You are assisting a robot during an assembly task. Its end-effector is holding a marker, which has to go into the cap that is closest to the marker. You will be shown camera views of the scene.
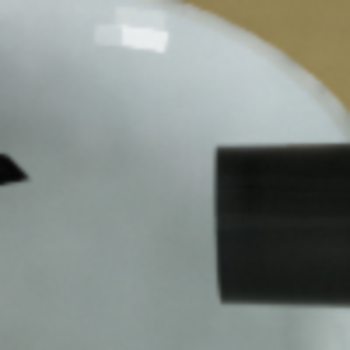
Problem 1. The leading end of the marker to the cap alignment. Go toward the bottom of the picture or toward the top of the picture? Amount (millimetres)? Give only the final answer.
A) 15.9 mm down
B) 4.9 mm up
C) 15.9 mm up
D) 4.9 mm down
D
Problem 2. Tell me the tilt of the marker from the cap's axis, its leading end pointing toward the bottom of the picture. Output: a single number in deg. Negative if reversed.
+18.2
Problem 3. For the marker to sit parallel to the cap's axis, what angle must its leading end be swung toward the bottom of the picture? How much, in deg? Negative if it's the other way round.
-18.2
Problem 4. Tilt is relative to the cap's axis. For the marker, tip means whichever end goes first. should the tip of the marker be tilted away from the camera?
no
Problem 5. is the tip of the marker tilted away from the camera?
yes
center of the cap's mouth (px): (217, 225)
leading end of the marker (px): (31, 179)
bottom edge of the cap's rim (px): (219, 296)
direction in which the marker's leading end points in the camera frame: [0.91, 0.30, 0.30]
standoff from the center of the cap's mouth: 18.4 mm
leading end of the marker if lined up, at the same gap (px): (30, 228)
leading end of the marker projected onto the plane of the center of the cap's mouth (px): (217, 176)
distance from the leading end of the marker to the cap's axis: 5.7 mm
